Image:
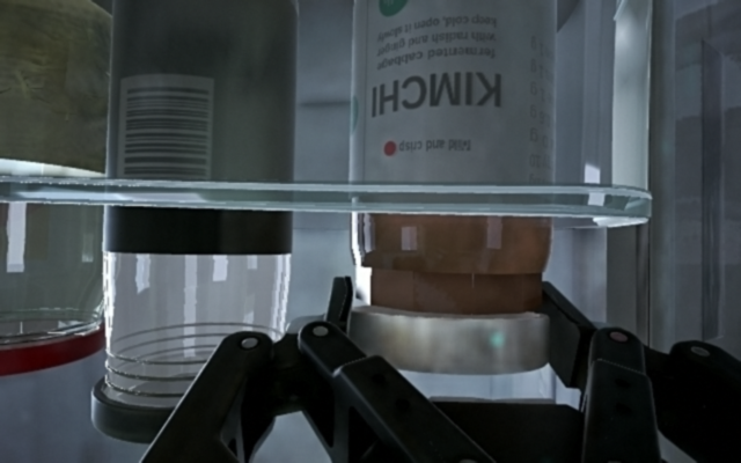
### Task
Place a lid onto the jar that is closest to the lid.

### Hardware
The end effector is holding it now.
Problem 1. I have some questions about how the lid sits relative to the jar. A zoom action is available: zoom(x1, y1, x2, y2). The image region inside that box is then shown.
zoom(250, 83, 630, 463)
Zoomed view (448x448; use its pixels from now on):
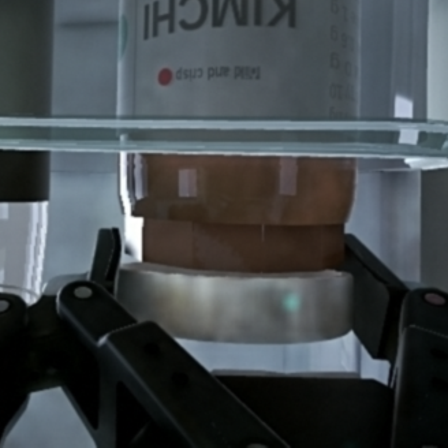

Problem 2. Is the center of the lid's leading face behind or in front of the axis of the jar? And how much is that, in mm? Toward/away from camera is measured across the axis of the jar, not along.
Can't tell exactly from this view: probably between 8.0 mm in front and 6.0 mm behind. I'd look again from closer, or from another side.

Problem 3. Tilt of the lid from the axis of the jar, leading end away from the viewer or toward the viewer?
away

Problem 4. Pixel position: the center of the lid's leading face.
(226, 267)

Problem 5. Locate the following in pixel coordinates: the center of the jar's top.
(229, 254)

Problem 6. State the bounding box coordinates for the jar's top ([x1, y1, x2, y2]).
[126, 242, 341, 273]

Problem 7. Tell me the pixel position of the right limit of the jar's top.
(340, 260)

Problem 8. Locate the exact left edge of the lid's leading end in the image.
(113, 263)

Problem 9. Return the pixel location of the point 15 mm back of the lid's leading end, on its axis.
(226, 316)

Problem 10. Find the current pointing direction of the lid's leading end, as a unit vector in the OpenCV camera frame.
[0.03, -0.99, 0.12]

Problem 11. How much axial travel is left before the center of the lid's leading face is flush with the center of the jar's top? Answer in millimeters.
4.2 mm

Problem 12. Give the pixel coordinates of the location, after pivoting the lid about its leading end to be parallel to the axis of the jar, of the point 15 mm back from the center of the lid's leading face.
(225, 315)

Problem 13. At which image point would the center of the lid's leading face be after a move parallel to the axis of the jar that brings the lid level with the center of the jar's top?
(226, 254)
